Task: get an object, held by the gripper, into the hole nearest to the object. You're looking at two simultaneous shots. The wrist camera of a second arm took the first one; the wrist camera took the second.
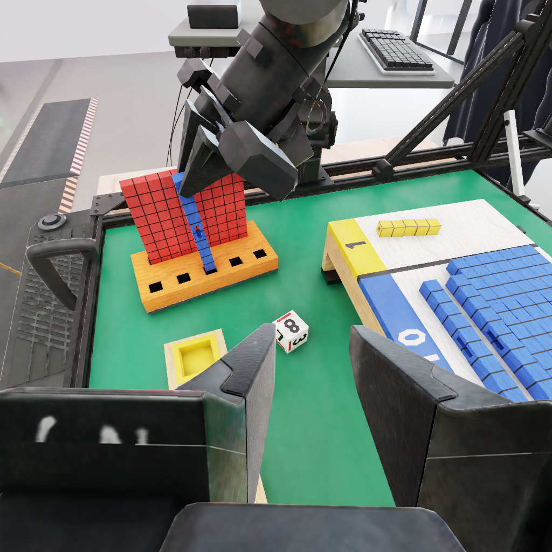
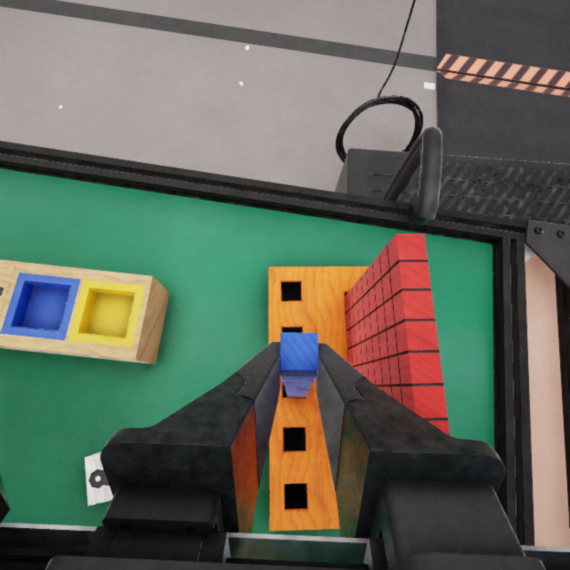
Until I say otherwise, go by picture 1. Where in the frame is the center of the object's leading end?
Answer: (209, 266)
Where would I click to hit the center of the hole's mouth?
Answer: (210, 269)
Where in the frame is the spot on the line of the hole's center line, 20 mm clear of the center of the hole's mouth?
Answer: (207, 258)
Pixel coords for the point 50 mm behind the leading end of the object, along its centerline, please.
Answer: (200, 240)
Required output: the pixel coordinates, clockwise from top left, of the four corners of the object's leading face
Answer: (203, 264), (213, 260), (216, 268), (206, 271)
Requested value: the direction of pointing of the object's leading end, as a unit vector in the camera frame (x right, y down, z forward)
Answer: [0.05, 0.60, 0.80]
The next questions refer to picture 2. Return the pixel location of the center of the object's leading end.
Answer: (296, 386)
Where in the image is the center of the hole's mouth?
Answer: (293, 386)
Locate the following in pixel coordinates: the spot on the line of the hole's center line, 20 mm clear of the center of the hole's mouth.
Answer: (295, 386)
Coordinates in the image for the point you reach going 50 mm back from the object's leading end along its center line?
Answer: (297, 378)
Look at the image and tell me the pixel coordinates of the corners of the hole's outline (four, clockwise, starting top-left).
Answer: (282, 374), (304, 374), (305, 397), (282, 398)
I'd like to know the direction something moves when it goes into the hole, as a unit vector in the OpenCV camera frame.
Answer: [-0.04, 0.27, 0.96]
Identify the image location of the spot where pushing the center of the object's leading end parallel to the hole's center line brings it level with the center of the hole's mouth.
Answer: (296, 386)
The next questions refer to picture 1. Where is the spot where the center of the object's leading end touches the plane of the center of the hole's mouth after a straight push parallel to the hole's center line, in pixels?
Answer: (210, 268)
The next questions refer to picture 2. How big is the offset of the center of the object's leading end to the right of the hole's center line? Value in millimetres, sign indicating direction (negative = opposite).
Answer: 2.1
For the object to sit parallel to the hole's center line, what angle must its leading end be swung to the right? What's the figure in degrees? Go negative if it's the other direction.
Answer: -4
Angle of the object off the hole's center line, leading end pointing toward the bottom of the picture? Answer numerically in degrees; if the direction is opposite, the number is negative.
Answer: 5
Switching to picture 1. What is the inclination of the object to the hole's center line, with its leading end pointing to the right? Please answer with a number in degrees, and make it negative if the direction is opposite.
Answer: 4
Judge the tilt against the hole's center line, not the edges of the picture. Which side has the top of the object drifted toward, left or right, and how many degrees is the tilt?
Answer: Left, 4°
